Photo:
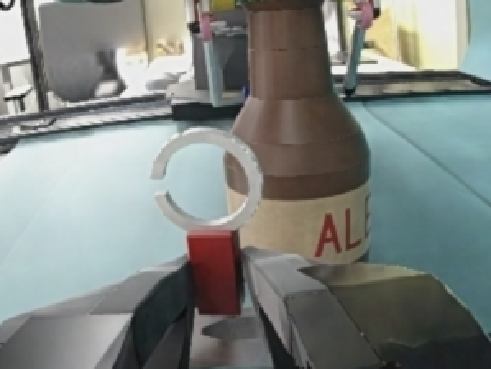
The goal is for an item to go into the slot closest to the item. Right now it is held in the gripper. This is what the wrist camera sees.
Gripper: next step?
Move the item 7.7 mm right and 8.3 mm to the near side. Then slide it straight in.
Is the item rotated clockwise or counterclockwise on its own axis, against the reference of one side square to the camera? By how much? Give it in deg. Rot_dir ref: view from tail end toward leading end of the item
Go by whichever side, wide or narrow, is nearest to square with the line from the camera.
Clockwise, 14.2 degrees
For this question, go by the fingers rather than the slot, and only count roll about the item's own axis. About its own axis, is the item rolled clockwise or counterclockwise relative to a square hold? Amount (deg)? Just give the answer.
Clockwise, 12.1 degrees
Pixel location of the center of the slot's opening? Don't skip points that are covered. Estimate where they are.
[248, 327]
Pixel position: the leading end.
[221, 307]
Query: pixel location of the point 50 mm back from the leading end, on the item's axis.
[202, 156]
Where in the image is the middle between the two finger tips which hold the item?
[220, 260]
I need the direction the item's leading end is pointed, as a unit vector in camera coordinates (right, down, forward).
[0.13, 0.90, 0.42]
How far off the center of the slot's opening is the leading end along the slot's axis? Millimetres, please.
2.8 mm
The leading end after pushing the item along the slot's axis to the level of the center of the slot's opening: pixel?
[222, 314]
